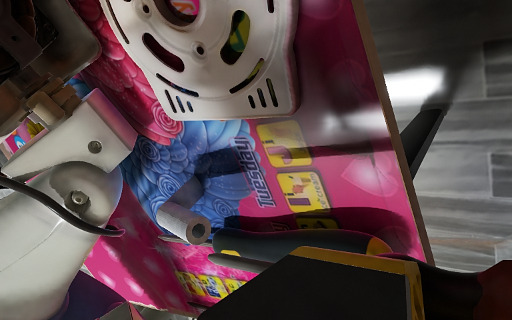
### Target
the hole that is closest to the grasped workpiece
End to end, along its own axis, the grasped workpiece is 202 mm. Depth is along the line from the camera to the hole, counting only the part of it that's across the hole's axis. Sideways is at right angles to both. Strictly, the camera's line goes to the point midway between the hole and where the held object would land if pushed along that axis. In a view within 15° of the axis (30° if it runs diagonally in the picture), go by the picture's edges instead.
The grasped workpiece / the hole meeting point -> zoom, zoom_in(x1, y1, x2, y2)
zoom_in(150, 200, 250, 300)
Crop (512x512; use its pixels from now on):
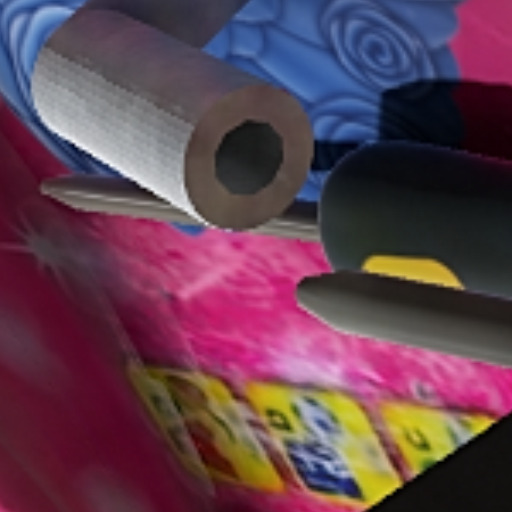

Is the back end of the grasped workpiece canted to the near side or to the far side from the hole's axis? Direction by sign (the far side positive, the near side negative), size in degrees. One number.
7

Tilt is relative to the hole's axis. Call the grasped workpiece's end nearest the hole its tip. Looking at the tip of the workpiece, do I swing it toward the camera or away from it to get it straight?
Away

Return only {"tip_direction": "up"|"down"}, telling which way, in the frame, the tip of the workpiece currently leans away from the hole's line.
{"tip_direction": "down"}

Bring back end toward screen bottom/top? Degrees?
Toward screen bottom, 13°
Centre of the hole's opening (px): (249, 158)
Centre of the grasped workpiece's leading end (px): (305, 291)
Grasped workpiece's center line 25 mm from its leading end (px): (490, 329)
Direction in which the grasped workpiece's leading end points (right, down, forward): [-0.77, 0.01, 0.63]
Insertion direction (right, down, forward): [-0.61, -0.13, 0.78]
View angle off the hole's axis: 34 deg
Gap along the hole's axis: 19 mm
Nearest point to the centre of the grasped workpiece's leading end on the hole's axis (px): (339, 206)
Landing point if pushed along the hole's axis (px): (217, 237)
